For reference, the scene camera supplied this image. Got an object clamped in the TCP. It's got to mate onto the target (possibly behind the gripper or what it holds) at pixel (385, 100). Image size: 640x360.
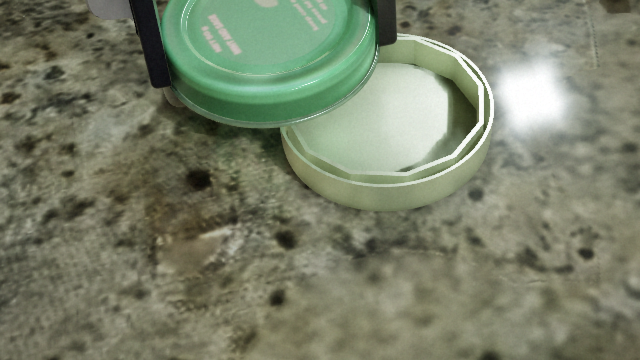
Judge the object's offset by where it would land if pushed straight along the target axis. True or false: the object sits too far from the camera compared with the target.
True
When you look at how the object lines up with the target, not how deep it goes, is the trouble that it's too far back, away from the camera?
Yes
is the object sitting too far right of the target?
no
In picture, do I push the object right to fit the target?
Yes
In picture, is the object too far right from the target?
No
